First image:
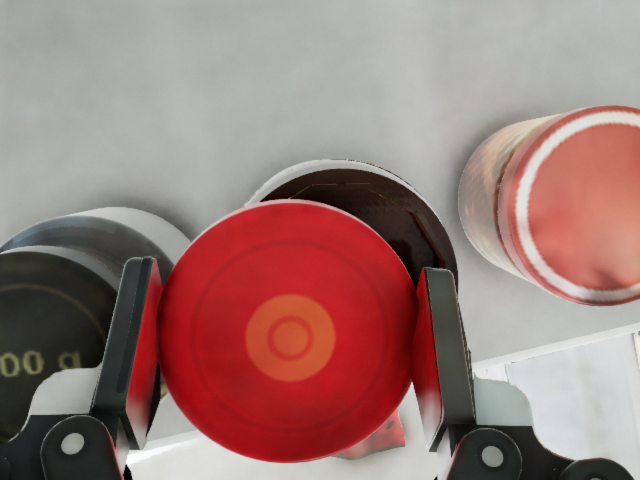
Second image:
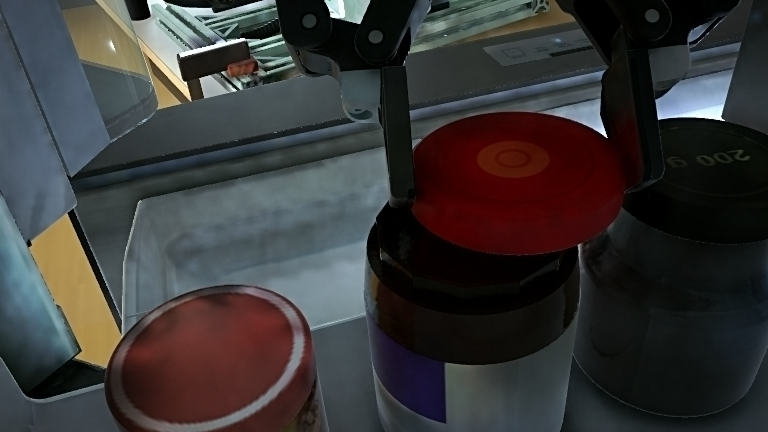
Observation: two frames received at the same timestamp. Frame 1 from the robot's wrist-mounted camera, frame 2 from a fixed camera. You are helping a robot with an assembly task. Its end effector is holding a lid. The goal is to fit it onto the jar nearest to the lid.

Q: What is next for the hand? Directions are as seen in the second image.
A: Move the lid 12.1 mm to the left and 10.5 mm nearer to the camera. Then push it straight on.
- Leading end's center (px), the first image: (289, 326)
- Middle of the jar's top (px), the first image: (344, 292)
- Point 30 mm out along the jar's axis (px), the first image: (355, 319)
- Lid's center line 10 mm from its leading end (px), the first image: (290, 337)
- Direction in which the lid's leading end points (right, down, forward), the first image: [-0.06, -0.13, 0.99]
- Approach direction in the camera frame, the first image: [-0.04, -0.11, 0.99]
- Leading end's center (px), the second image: (511, 189)
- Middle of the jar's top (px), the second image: (470, 222)
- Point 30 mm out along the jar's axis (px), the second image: (471, 134)
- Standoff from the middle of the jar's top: 5.1 mm
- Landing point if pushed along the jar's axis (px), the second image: (511, 203)
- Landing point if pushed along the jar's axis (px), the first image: (289, 321)
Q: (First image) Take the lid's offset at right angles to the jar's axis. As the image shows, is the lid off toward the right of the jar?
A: No
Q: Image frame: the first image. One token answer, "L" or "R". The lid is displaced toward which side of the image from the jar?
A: L
